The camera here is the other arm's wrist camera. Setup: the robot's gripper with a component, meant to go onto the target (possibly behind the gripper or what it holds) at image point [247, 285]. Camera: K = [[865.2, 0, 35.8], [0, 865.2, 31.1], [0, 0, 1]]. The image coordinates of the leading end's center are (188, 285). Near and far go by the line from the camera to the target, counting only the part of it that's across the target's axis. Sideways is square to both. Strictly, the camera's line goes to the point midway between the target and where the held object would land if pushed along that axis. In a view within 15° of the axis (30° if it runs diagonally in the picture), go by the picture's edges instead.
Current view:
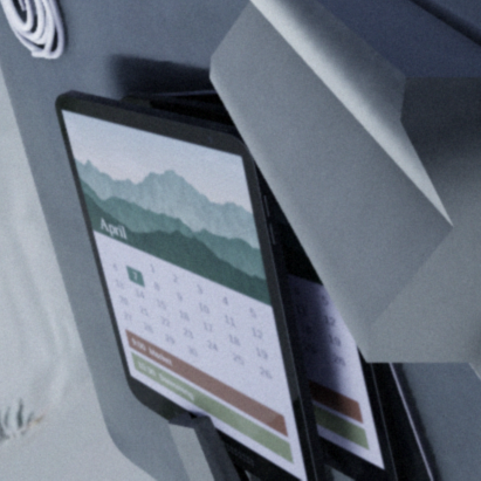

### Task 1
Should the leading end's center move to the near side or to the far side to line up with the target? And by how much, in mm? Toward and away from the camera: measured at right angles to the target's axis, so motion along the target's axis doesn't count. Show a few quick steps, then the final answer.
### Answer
Leading end at (188, 285), target at (247, 285)
Gap along the axis ≈ 27.4 mm
Pushed straight on, it lands at (226, 257)
Its miss has a component of 0.8 px to the far side
Scale that way ≈ 1.1 px/mm
Offset = 0.8 / 1.1 = 0.7 mm
Answer: near side, 0.7 mm
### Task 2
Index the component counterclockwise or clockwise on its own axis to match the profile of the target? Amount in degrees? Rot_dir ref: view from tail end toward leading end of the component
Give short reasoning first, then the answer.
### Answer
Across its leading end, its midline runs from (146, 105) to (224, 444)
Matched to the target, that would run from (140, 104) to (231, 448)
So it's rolled about 3° clockwise
Answer: counterclockwise, 3°
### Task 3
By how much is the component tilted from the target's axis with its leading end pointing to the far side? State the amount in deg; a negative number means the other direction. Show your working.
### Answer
If it were straight, the component would be seen about 59° from end-on
It's seen about 59° from end-on
Its tail end leans 59 - 59 = 0°
Answer: 0
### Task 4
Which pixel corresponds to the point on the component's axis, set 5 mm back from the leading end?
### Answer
(181, 290)
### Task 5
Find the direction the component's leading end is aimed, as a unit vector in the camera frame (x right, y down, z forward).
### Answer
[0.78, -0.35, 0.52]
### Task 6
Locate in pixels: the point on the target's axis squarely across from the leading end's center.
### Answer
(210, 314)
